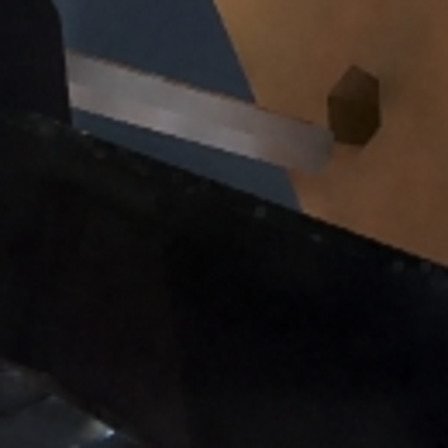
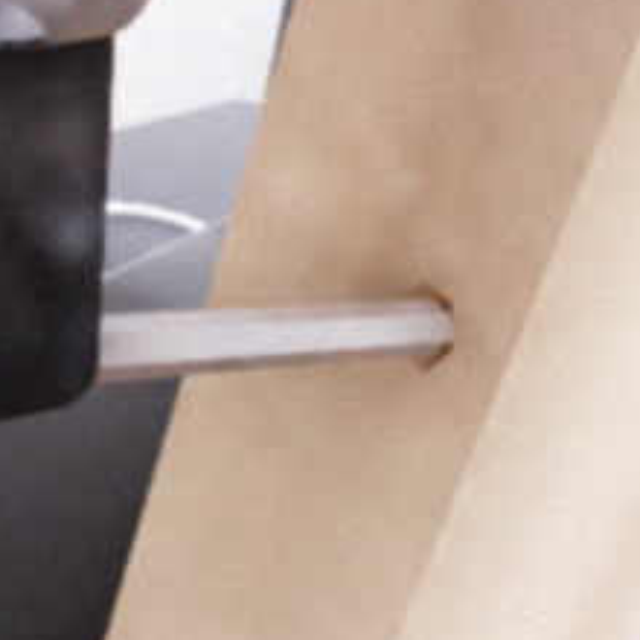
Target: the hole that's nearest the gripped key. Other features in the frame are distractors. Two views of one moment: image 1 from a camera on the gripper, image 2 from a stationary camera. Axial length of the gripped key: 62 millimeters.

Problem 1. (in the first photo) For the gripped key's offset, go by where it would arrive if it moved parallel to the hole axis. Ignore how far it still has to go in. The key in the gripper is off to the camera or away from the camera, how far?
Away from the camera, 0.7 mm.
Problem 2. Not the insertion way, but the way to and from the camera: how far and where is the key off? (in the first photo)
0.7 mm too far from the camera
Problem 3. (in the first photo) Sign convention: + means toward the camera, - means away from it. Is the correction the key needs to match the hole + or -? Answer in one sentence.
The correction is +.
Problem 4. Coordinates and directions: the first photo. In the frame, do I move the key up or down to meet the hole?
up
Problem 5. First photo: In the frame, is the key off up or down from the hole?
down
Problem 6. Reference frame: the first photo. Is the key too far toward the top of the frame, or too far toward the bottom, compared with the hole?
Too far toward the bottom
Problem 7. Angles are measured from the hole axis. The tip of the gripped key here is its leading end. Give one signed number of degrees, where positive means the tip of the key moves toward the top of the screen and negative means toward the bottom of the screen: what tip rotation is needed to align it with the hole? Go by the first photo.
6
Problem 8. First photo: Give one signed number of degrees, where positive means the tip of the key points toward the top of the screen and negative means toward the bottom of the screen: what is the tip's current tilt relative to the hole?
-6
